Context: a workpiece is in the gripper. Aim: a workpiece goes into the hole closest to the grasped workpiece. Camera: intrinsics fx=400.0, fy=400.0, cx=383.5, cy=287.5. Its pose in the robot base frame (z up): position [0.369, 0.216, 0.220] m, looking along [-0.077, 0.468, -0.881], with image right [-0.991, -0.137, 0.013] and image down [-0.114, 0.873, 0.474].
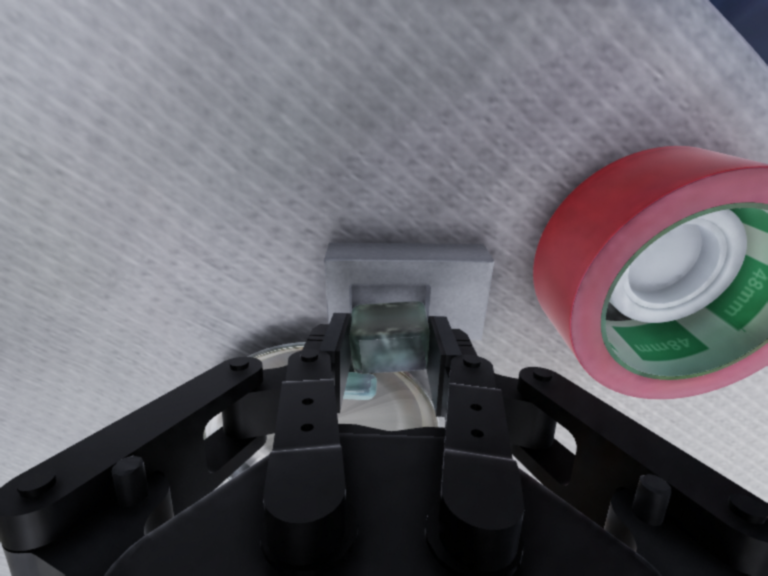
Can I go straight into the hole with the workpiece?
No. Turn the workpiece 5° clockwise, as seen from its rear end. Then slide it straight in.
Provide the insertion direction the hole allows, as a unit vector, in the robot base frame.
[0.00, 0.00, -1.00]
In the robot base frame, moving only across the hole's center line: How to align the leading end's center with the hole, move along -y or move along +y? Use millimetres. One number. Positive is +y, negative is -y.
0.0
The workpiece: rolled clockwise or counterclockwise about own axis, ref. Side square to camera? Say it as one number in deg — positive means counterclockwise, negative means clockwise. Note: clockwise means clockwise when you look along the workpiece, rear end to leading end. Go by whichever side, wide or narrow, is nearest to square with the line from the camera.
2
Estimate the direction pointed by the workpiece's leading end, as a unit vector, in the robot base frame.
[-0.01, 0.00, -1.00]
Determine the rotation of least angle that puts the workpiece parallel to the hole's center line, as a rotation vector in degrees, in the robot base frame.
[0, -1, 0]
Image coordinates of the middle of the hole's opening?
(389, 307)
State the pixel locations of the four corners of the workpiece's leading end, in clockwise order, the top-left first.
(354, 303), (421, 299), (422, 334), (358, 338)
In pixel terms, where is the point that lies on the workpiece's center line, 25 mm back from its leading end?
(390, 354)
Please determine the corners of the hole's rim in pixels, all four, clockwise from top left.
(349, 283), (431, 284), (427, 329), (350, 328)
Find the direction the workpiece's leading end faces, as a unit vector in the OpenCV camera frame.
[0.00, -0.47, 0.88]
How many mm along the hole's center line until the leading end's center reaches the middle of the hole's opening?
10.3 mm
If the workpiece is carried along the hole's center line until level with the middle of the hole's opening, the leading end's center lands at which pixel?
(388, 307)
